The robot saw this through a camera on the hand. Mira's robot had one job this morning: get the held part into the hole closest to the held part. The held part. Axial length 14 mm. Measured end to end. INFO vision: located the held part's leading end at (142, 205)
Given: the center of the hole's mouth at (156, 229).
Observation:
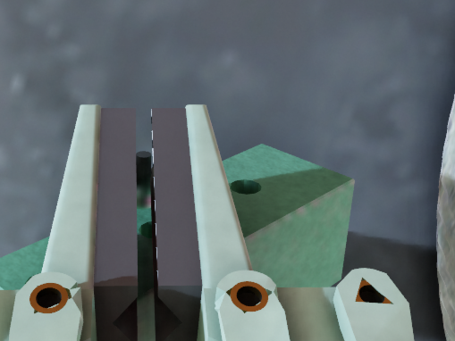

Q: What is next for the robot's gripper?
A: Move the held part 3 mm to the right and 5 mm nearer to the camera. Then guide it straight in.
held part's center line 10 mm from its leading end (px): (143, 167)
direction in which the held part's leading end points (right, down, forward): [-0.03, 0.89, 0.46]
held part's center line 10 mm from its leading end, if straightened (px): (142, 167)
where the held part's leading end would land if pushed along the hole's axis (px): (142, 218)
